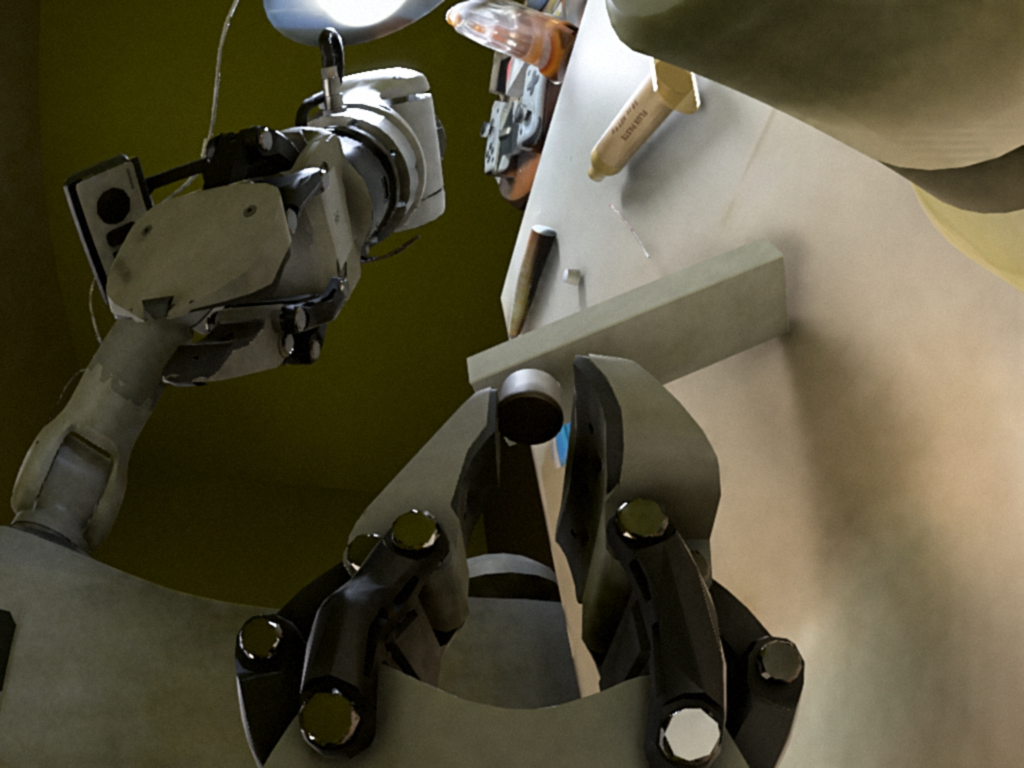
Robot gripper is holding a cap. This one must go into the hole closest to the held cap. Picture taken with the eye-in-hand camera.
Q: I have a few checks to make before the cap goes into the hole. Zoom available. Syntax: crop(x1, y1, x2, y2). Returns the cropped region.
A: crop(440, 260, 630, 450)
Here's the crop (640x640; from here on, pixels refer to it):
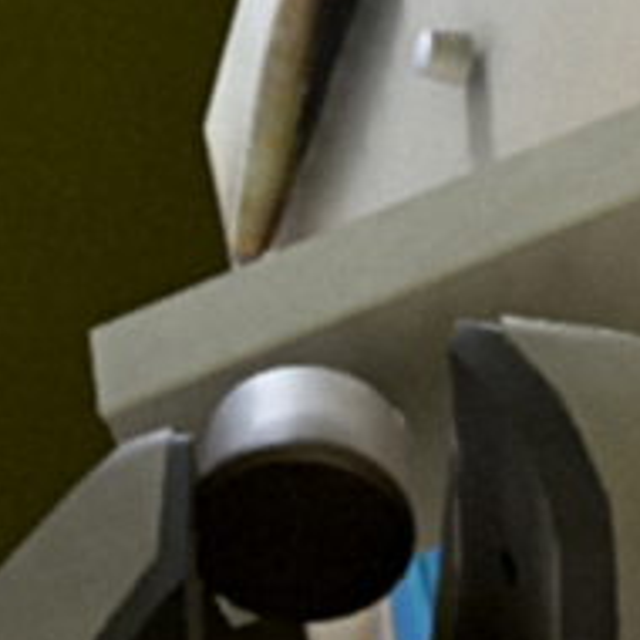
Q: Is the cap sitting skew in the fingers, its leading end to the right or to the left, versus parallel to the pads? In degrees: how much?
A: 0.8° right
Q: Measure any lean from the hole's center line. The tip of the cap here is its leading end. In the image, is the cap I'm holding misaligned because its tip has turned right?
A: Yes
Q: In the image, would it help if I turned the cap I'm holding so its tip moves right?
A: No
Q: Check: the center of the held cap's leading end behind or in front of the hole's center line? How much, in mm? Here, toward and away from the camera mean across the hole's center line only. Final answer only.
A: 9.2 mm in front
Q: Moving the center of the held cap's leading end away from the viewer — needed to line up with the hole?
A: Yes
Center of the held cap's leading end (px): [306, 446]
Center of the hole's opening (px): [316, 461]
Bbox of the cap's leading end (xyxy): [207, 366, 405, 521]
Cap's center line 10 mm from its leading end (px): [299, 535]
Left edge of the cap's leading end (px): [209, 459]
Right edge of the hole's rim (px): [411, 437]
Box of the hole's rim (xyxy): [219, 384, 411, 532]
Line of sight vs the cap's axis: 38.9°
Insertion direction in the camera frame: [-0.13, -0.63, 0.77]
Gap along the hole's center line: 8.4 mm
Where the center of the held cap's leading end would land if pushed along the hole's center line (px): [288, 377]
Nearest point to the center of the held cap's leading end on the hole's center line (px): [334, 531]
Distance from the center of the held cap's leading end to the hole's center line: 9.2 mm
